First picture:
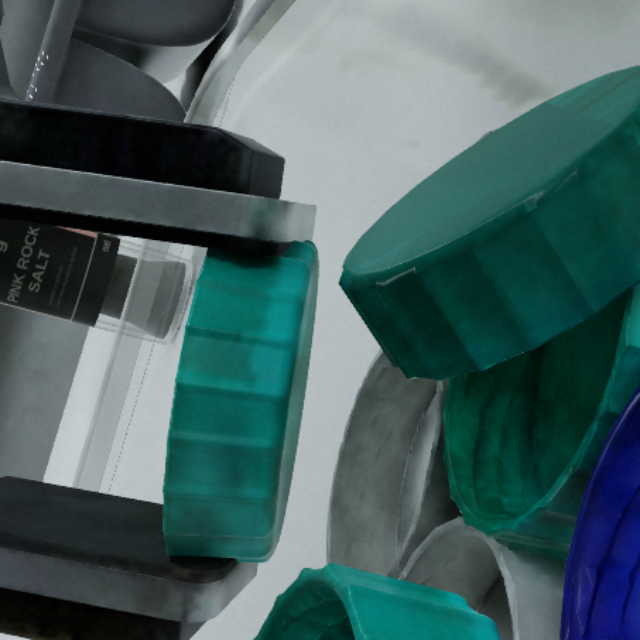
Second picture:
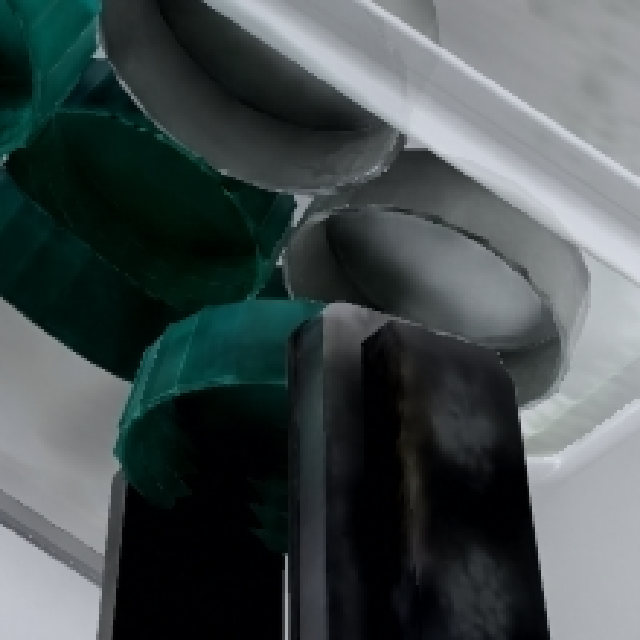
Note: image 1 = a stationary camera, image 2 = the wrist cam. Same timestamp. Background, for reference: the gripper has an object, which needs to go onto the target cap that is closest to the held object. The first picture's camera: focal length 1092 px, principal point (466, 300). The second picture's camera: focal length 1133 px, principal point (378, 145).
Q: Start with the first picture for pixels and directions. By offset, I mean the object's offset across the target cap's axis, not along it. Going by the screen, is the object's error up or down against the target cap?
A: The error is up on the screen.
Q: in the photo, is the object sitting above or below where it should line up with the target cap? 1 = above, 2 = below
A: 1
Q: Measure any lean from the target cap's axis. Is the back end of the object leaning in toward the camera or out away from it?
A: away
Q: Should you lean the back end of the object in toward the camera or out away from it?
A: toward
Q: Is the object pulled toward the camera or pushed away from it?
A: pulled
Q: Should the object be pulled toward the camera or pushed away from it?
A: pushed
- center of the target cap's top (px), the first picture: (378, 460)
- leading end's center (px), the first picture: (298, 400)
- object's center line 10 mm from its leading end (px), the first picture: (217, 389)
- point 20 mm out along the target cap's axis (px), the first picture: (235, 426)
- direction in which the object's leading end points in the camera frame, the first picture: [0.99, 0.14, 0.09]
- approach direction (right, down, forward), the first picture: [0.90, 0.27, 0.35]
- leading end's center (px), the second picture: (302, 389)
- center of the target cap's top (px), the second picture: (419, 318)
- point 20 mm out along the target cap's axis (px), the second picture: (359, 445)
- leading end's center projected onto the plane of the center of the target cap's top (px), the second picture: (349, 300)
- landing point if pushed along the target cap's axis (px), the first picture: (407, 427)
